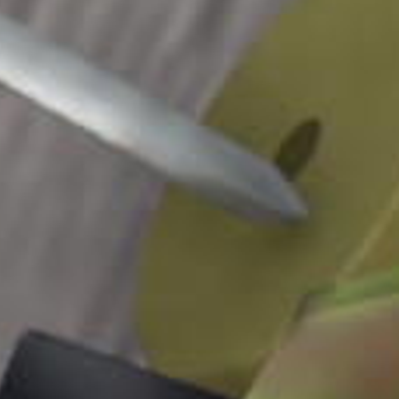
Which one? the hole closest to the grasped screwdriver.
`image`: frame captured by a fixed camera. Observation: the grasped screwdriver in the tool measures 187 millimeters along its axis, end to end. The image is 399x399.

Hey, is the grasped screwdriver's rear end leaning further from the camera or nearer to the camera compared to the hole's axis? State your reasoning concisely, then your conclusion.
If it were straight, the grasped screwdriver would be seen about 66° from end-on
It's seen about 73° from end-on
Its rear end leans 73 - 66 = 7° further from the camera, so its leading end points nearer to the camera
Answer: further

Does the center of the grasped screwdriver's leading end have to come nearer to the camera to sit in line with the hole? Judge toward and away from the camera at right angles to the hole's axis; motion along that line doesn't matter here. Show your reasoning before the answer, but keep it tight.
Leading end at (303, 218), hole at (295, 152)
Gap along the axis ≈ 0.7 mm
Pushed straight in, it lands at (310, 222)
Its miss has a component of 51.5 px nearer to the camera
Scale that way ≈ 5.19 px/mm
Offset = 51.5 / 5.19 = 9.9 mm
Answer: no
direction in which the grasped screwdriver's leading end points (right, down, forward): [0.83, 0.48, 0.28]
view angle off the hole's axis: 67°
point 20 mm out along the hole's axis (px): (95, 21)
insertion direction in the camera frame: [0.76, 0.52, 0.39]
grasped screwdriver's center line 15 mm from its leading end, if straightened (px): (151, 119)
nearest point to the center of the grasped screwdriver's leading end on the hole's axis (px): (288, 147)
